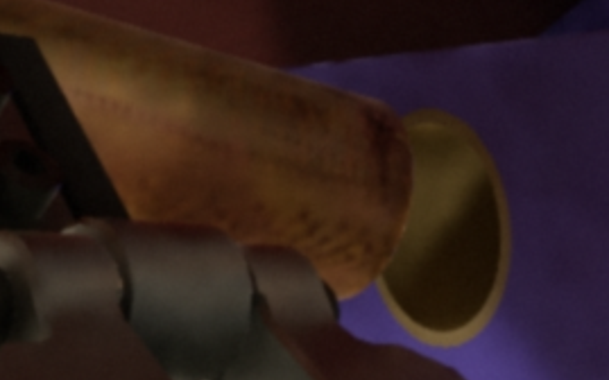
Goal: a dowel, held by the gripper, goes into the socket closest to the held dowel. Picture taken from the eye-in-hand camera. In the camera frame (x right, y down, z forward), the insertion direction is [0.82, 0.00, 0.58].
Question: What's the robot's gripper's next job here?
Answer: Tilt the dowel's back end 16° toward the bottom of the picture, pivoting on its leading end. Move the dowel 0.0040 m toward the bottom of the picture and 0.0028 m to the far side. Then push it straight in.
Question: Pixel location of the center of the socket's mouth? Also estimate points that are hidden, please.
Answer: [432, 227]
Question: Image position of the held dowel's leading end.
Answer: [357, 199]
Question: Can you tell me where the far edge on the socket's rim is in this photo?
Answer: [371, 231]
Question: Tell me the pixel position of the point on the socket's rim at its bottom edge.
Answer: [442, 332]
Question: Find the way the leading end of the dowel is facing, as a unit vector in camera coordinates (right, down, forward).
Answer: [0.81, 0.27, 0.51]
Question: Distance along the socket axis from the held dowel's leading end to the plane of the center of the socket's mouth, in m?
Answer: 0.0127 m
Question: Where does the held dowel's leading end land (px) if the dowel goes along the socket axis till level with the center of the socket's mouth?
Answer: [443, 192]
